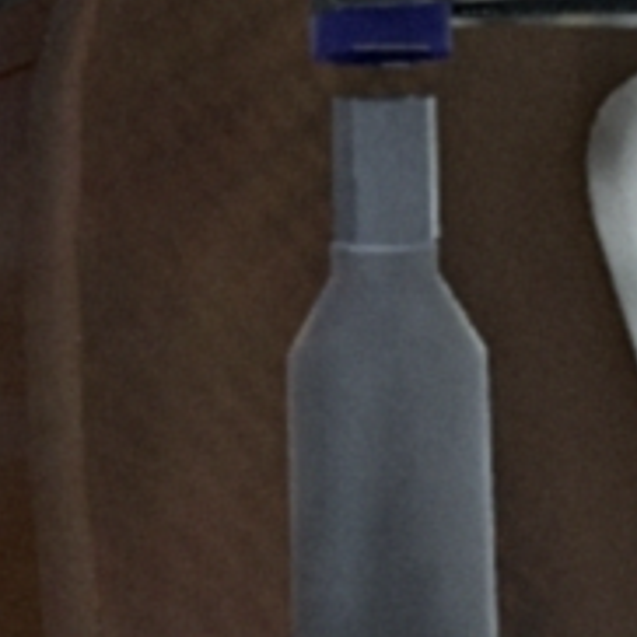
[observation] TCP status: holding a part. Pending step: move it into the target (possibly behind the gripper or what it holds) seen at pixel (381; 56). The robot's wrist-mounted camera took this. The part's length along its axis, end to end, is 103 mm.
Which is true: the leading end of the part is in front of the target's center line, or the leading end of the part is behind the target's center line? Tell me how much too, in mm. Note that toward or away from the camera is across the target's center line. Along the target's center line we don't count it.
Can't tell exactly from this view: probably between 4 mm behind and 17 mm behind. A closer look or another angle would help.
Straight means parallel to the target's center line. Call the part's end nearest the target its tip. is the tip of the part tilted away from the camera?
no
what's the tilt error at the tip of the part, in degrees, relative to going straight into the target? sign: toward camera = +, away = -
+9°
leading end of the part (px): (383, 97)
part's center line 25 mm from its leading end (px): (388, 290)
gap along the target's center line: 4 mm
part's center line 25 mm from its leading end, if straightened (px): (388, 294)
